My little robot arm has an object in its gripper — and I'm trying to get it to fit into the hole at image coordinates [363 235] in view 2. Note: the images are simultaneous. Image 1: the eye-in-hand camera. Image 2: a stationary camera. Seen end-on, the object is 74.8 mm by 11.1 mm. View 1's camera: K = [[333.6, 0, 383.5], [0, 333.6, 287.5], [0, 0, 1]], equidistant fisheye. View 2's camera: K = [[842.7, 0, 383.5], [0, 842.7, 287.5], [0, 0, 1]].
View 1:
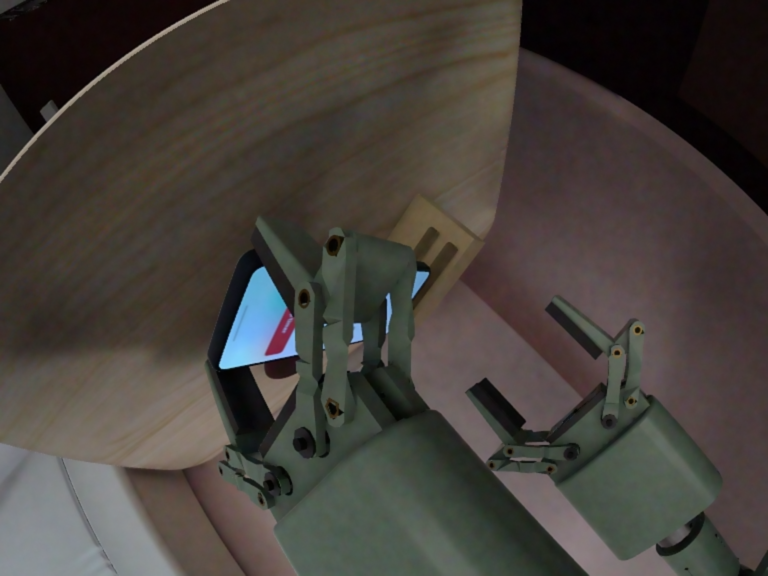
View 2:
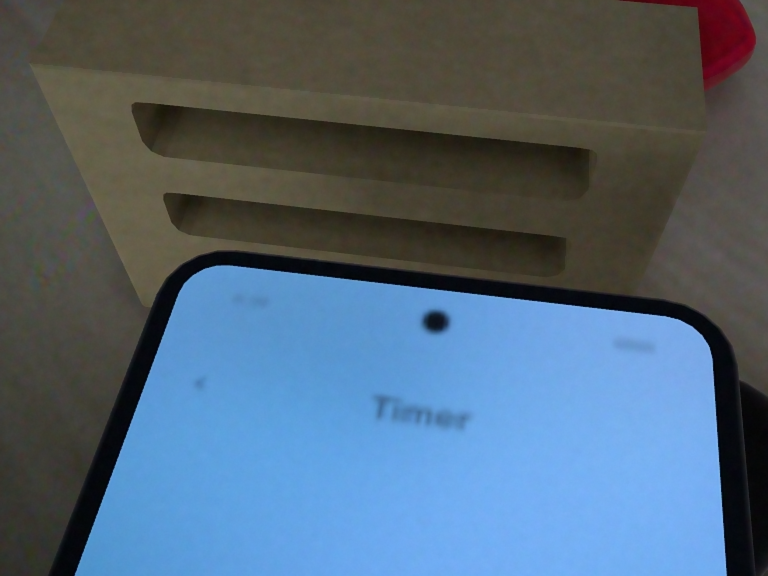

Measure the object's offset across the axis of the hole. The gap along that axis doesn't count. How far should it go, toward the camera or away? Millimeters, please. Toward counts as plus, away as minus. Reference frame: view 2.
-33 mm
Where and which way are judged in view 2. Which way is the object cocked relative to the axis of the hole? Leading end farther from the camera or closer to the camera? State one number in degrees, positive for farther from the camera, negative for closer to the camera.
+1
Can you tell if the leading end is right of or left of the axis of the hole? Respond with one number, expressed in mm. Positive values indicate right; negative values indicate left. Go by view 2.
+14
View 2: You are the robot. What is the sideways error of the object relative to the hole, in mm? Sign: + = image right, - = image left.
+14 mm
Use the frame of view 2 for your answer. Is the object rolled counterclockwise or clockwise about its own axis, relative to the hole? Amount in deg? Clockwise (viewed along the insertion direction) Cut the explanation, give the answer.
1° counterclockwise
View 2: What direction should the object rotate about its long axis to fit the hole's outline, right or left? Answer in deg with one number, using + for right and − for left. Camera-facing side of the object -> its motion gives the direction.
+1
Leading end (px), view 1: (405, 300)
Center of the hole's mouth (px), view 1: (412, 262)
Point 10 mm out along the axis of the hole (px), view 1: (406, 262)
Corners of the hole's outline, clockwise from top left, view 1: (430, 225), (440, 233), (394, 298), (386, 289)
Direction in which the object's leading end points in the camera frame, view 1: [0.57, -0.02, 0.82]
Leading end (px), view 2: (443, 290)
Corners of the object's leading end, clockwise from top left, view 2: (202, 241), (703, 298), (682, 340), (216, 284)
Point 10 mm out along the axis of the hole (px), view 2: (354, 279)
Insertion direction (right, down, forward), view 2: [0.15, -0.83, 0.54]
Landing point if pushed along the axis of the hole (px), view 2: (465, 128)
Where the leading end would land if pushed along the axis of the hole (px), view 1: (424, 298)
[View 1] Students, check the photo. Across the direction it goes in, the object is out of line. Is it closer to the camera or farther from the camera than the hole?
Closer
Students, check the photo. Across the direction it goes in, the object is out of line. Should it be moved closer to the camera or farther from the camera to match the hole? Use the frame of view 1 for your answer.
Farther
